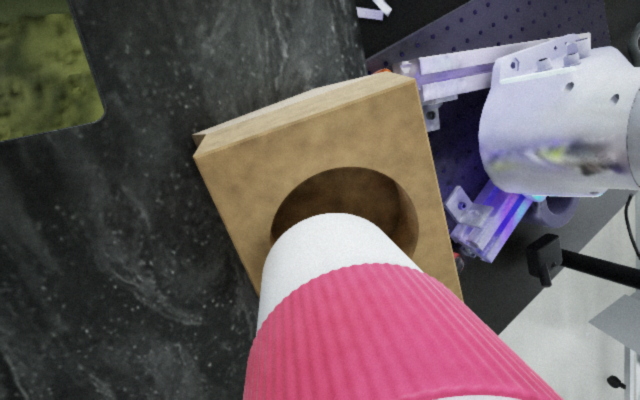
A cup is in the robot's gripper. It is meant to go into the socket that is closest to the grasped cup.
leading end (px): (330, 275)
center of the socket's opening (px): (345, 239)
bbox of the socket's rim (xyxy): [269, 166, 418, 302]
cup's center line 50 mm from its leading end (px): (353, 340)
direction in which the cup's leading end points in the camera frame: [-0.15, -0.31, 0.94]
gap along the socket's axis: 2.8 mm
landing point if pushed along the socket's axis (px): (329, 272)
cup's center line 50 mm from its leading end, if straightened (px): (350, 346)
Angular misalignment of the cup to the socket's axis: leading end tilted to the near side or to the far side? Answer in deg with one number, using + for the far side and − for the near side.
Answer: 3
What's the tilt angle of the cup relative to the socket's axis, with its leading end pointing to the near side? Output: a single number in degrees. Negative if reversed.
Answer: -3
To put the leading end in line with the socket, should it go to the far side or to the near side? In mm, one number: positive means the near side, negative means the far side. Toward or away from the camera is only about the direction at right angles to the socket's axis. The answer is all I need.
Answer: 15.0
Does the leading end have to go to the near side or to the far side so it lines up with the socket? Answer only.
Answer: near side
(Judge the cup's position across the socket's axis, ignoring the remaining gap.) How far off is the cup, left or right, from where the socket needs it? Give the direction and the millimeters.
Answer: 12.7 mm left
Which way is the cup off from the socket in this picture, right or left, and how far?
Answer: Left, 12.7 mm
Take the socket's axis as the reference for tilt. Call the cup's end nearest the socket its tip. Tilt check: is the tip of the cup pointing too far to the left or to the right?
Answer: left
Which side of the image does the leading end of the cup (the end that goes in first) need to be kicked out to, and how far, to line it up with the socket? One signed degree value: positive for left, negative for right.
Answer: -2°
